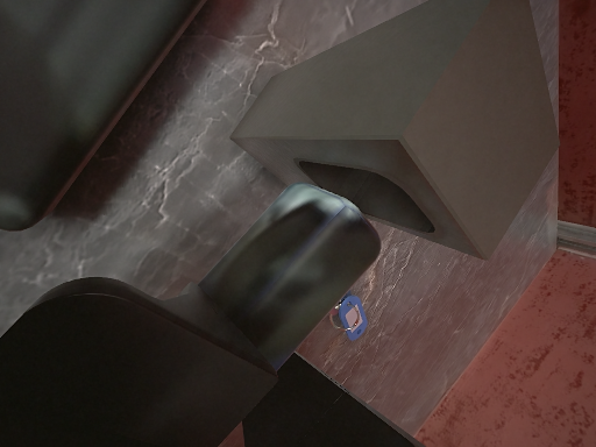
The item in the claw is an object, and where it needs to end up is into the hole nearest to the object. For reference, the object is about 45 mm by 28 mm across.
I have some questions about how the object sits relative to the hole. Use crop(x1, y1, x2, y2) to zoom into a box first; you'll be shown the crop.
crop(190, 100, 480, 390)
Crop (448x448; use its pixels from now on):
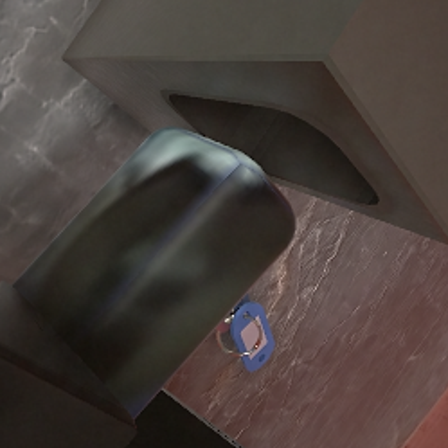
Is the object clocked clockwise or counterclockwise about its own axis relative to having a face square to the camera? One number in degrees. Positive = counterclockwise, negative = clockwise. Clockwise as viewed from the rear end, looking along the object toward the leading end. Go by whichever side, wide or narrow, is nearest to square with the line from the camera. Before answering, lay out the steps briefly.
Across its leading end, its midline runs from [207, 132] to [255, 188]
Square to the camera, that would run from [200, 133] to [265, 191]
So it's rolled about 32° clockwise
So: -32
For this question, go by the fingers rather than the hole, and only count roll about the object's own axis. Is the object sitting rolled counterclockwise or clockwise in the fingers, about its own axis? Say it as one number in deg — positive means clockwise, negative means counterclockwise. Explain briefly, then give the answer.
Across its leading end, its midline runs from [207, 132] to [255, 188]
Square in the fingers, that would run from [206, 132] to [256, 188]
So it's rolled about 2° clockwise
So: 2
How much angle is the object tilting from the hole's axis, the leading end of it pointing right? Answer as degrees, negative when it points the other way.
9
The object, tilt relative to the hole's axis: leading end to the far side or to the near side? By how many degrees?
0°
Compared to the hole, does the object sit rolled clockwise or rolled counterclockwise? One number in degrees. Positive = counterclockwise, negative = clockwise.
4
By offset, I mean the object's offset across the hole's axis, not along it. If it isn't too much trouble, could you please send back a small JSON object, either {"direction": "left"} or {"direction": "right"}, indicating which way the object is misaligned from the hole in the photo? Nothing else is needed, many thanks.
{"direction": "left"}
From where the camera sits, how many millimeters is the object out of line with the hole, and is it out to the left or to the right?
3.1 mm, to the left
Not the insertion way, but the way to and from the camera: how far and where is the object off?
8.9 mm too far from the camera
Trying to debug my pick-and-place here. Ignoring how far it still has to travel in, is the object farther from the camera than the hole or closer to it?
Farther
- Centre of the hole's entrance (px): [260, 145]
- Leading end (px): [232, 162]
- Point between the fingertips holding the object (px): [52, 329]
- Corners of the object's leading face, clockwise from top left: [174, 120], [253, 150], [306, 214], [219, 169]
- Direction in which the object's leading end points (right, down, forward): [0.67, -0.74, 0.03]
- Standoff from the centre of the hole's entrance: 4.6 mm
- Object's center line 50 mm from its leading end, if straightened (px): [115, 339]
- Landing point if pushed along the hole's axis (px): [243, 146]
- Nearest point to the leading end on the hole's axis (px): [248, 162]
